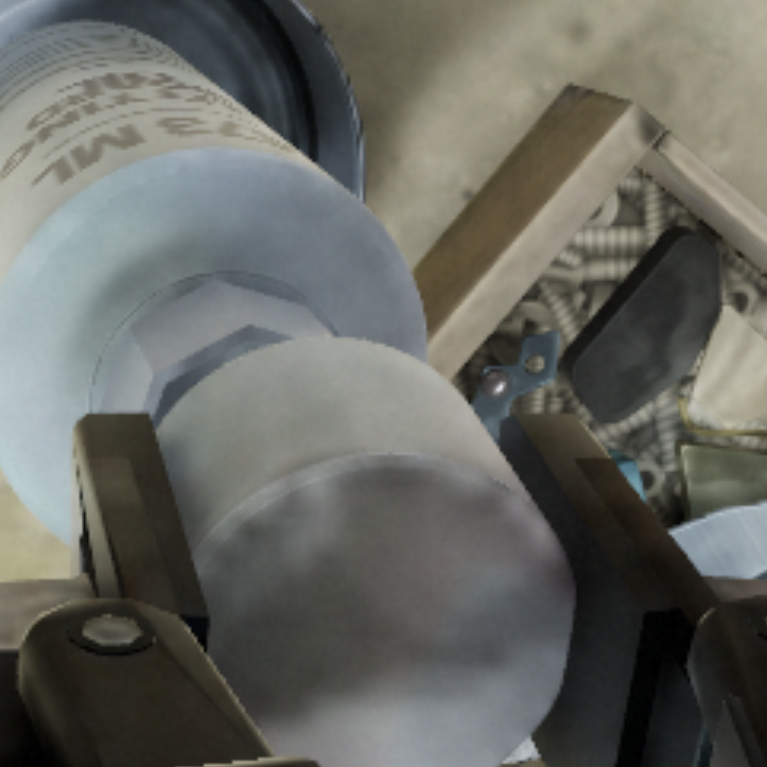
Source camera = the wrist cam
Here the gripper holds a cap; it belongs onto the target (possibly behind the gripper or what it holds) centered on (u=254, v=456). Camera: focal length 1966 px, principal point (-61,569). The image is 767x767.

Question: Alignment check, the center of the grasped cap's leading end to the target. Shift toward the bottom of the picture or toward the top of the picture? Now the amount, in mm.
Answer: Down, 2.8 mm
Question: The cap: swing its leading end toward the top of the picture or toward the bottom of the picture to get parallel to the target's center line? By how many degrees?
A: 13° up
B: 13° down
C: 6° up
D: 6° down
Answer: D
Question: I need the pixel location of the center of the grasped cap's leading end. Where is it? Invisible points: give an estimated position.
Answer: (310,507)
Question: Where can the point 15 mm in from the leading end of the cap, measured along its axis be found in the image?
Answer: (344,585)
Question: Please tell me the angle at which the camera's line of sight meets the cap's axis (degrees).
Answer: 28°
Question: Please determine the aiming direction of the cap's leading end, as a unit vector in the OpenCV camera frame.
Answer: [-0.01, -0.45, 0.89]
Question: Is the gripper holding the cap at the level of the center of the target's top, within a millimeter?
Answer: No
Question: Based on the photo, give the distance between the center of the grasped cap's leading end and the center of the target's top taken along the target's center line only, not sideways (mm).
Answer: 23.1 mm
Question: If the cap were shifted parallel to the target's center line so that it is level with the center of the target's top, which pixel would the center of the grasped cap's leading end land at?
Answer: (261,429)
